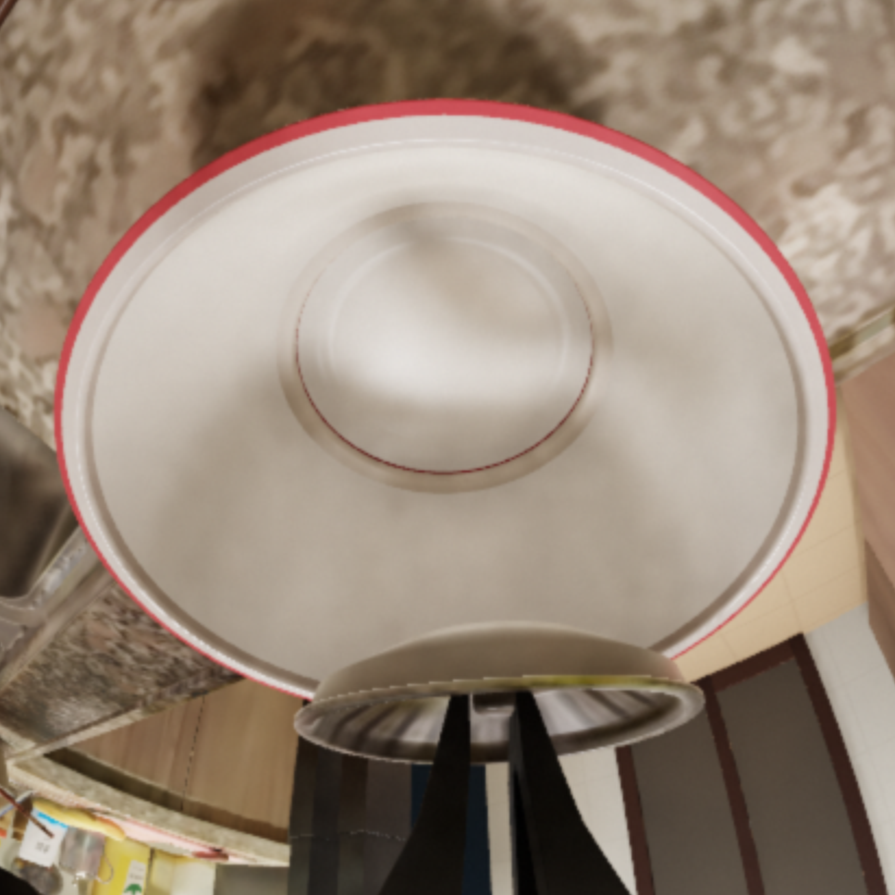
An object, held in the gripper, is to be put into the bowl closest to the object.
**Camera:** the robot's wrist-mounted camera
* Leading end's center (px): (496, 660)
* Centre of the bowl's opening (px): (446, 548)
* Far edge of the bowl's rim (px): (462, 702)
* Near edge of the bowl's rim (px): (409, 137)
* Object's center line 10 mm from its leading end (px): (499, 704)
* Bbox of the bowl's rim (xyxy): [92, 144, 806, 701]
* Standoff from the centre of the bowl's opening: 10.6 mm
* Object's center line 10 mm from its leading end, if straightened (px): (499, 701)
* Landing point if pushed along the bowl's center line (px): (493, 620)
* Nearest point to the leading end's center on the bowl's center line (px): (446, 593)
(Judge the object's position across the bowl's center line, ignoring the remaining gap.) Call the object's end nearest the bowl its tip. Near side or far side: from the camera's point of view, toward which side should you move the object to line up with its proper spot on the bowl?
Near side
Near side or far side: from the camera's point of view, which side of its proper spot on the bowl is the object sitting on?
Far side
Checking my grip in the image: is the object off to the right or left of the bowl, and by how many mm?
Right, 9.1 mm
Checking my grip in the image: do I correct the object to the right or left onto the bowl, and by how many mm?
Left, 9.1 mm
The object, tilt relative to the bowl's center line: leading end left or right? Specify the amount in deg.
1° right
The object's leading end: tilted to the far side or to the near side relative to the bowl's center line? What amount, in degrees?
10° to the near side
